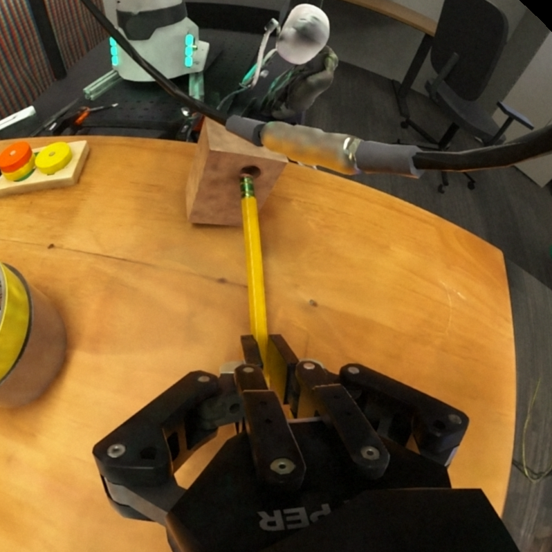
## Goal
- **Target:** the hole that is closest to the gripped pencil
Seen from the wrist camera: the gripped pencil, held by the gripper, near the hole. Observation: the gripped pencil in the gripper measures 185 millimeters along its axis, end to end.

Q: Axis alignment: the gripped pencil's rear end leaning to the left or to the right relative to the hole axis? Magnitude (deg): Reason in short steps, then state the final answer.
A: Leading end at (245, 174)
50 mm back along its center line: (252, 247)
If it were straight, that would be at (259, 238)
The difference has a component of 8.7 px to the left
At about 1.79 px/mm, that's 8.7 / 1.79 = 4.9 mm
Its rear end leans asin(4.9 / 50) = 6° that way, so its leading end points to the right
=> 6° left

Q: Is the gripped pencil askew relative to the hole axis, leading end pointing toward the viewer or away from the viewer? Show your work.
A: If it were straight, the gripped pencil would be seen about 45° from end-on
It's seen about 58° from end-on
Its rear end leans 58 - 45 = 13° away from the viewer, so its leading end points toward the viewer
=> toward

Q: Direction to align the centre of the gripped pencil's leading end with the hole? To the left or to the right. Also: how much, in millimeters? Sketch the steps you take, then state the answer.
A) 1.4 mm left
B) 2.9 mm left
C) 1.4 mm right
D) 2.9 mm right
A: Leading end at (245, 174), hole at (250, 172)
Gap along the axis ≈ 0.7 mm
Pushed straight in, it lands at (245, 173)
Its miss has a component of 4.7 px to the left
Scale that way ≈ 1.61 px/mm
Offset = 4.7 / 1.61 = 2.9 mm
=> D

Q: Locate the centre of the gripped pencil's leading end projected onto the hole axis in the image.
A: (250, 173)
